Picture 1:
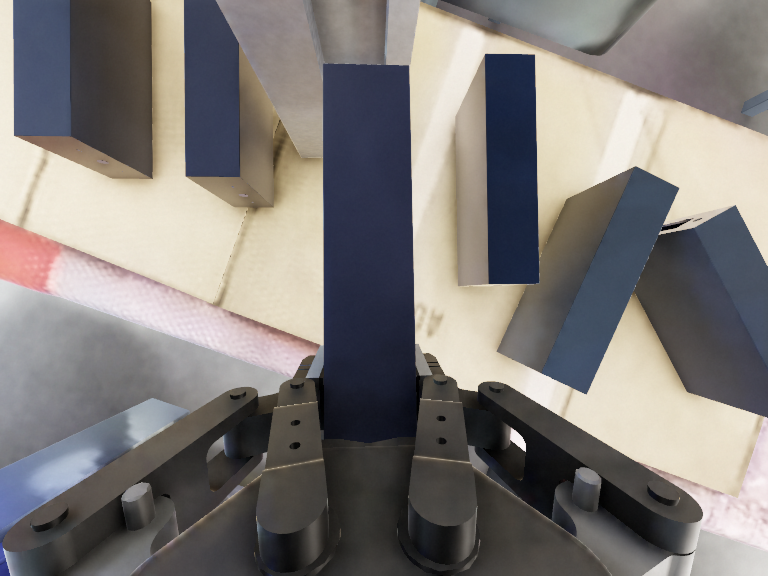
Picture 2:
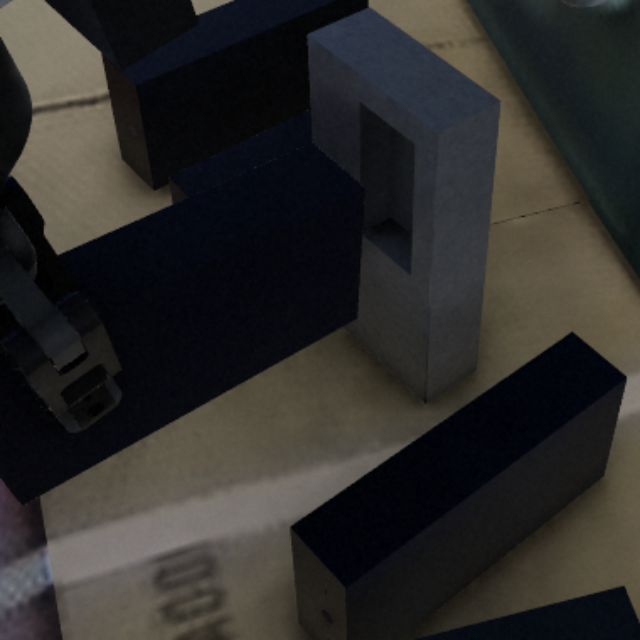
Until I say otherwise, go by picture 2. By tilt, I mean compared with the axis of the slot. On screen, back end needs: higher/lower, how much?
Lower, 2°
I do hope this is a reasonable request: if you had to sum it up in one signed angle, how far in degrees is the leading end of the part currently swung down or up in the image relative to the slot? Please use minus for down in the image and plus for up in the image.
-2°
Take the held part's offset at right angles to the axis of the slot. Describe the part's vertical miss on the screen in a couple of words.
Too far down
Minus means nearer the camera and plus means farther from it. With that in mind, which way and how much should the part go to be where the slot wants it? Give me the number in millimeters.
+5 mm
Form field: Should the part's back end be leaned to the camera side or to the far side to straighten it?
The back end should be leaned 2° to the far side.
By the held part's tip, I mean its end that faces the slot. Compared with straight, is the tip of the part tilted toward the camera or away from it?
The tip is tilted 2° away from the camera.
